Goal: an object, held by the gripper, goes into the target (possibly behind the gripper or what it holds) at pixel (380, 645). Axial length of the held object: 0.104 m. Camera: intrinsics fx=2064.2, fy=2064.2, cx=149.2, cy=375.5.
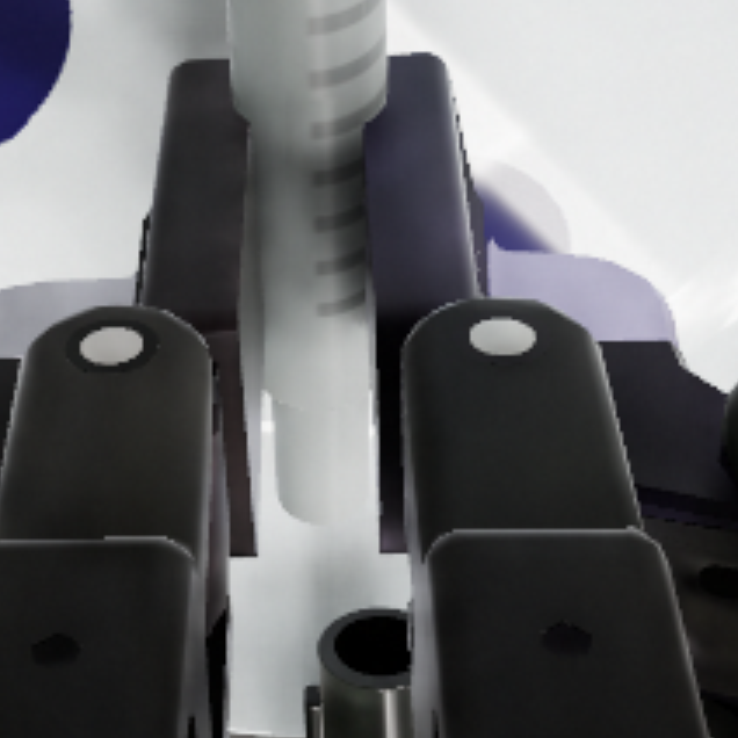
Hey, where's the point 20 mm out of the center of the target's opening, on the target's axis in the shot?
[377, 477]

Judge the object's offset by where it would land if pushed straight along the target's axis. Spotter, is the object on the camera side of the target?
No

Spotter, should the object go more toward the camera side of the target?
Yes

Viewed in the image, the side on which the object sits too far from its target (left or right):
Left

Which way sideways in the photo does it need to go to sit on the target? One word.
right

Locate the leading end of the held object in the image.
[322, 488]

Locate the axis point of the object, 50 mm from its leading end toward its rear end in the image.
[308, 78]

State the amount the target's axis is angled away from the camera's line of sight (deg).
50°

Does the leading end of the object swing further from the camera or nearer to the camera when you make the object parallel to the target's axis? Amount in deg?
nearer, 16°

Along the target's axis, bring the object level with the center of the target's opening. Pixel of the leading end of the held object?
[328, 632]

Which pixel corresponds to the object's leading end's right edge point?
[369, 487]
